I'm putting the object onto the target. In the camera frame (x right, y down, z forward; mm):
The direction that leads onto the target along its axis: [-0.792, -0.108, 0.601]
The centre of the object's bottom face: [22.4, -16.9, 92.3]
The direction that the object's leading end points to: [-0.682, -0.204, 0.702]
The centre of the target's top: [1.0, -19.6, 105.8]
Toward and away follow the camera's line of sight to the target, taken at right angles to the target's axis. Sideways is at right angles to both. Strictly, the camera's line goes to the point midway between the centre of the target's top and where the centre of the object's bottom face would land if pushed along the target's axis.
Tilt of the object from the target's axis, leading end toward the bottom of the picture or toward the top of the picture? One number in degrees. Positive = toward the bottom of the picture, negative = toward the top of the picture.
-4.3
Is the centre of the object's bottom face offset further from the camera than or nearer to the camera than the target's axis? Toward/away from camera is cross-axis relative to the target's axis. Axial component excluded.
further
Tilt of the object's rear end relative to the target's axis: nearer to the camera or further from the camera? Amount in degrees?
nearer, 9.2 degrees
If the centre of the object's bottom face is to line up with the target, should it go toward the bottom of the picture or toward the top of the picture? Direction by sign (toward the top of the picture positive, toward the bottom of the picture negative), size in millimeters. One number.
0.2
